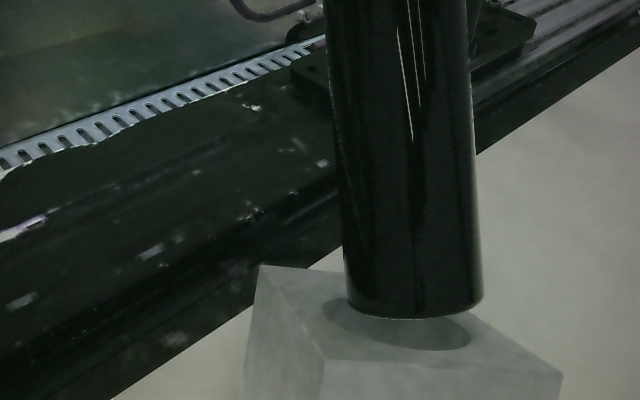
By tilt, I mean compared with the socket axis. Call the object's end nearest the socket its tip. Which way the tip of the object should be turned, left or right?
It should be turned to the left.
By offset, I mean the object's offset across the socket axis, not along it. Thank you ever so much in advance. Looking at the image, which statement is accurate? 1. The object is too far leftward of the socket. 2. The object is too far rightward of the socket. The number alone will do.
2
